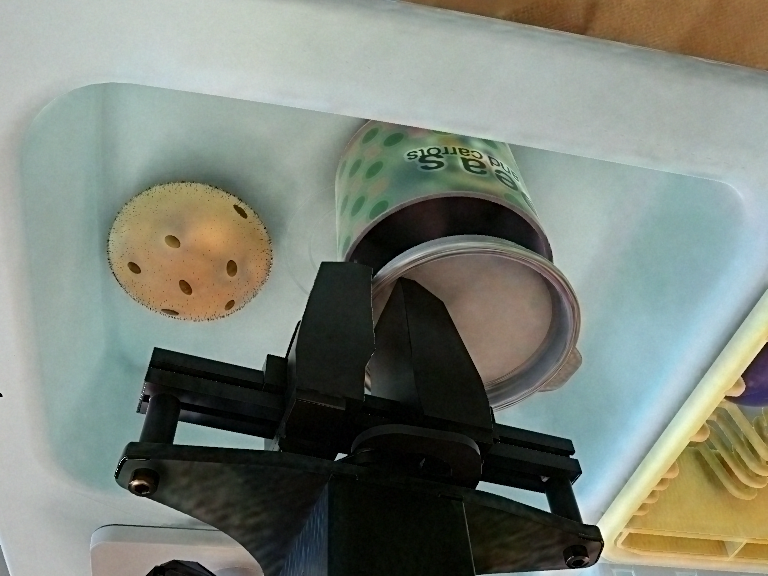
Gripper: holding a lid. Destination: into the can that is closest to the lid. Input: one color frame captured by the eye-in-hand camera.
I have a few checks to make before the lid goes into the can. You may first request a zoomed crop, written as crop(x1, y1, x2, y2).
crop(280, 80, 630, 430)
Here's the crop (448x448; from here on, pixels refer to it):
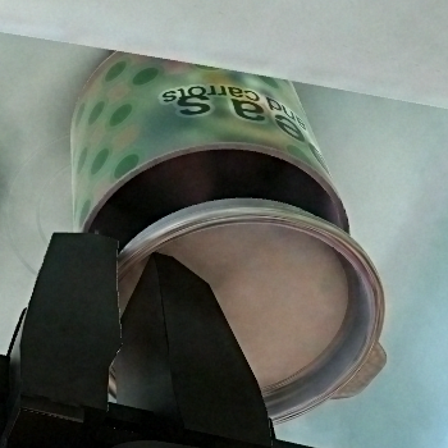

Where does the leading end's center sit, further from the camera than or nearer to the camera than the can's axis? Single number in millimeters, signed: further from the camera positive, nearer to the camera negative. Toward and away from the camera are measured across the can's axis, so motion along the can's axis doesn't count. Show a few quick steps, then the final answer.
Leading end at (228, 305), can at (213, 261)
Gap along the axis ≈ 9.9 mm
Pushed straight in, it lands at (222, 277)
Its miss has a component of 17.5 px further from the camera
Scale that way ≈ 3.3 px/mm
Offset = 17.5 / 3.3 = 5.3 mm
So: 5.3

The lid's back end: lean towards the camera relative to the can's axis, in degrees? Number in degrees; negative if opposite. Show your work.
Leading end at (228, 305)
10 mm back along its center line: (235, 336)
If it were straight, that would be at (235, 336)
The difference has a component of 0.7 px nearer to the camera
At about 3.31 px/mm, that's 0.7 / 3.31 = 0.2 mm
Its back end leans asin(0.2 / 10) = 1° that way, so its leading end points further from the camera
So: 1

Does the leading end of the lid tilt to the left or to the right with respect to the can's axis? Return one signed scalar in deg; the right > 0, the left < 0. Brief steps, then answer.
Leading end at (228, 305)
10 mm back along its center line: (235, 336)
If it were straight, that would be at (235, 336)
The difference has a component of 0.4 px to the left
At about 4.68 px/mm, that's 0.4 / 4.68 = 0.1 mm
Its back end leans asin(0.1 / 10) = 1° that way, so its leading end points to the right
So: 1
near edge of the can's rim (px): (189, 153)
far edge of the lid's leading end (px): (247, 393)
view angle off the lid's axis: 42°
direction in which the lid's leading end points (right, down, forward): [-0.06, -0.62, 0.78]
